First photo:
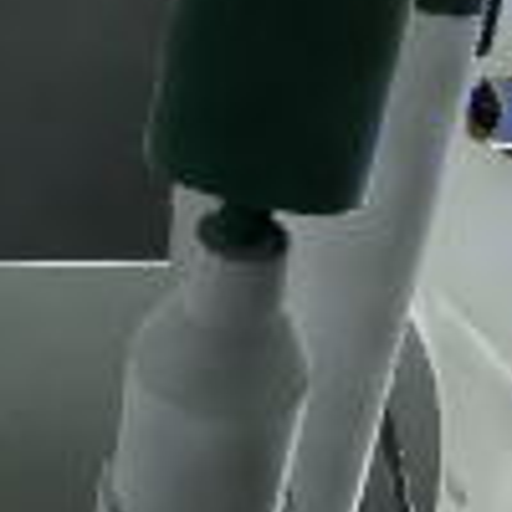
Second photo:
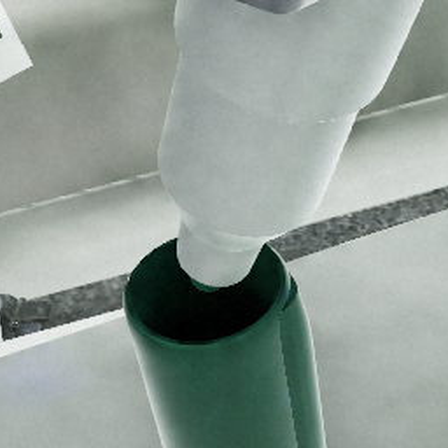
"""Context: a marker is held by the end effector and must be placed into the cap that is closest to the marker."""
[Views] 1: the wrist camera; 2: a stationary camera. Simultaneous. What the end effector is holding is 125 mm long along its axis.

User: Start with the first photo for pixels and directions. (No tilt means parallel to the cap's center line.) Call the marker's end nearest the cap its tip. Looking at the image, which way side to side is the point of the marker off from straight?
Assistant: Left

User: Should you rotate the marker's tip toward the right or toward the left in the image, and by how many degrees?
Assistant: Toward the right, 2°

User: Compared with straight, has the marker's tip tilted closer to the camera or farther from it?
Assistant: Closer to the camera.

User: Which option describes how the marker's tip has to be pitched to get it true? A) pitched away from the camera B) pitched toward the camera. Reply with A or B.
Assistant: A
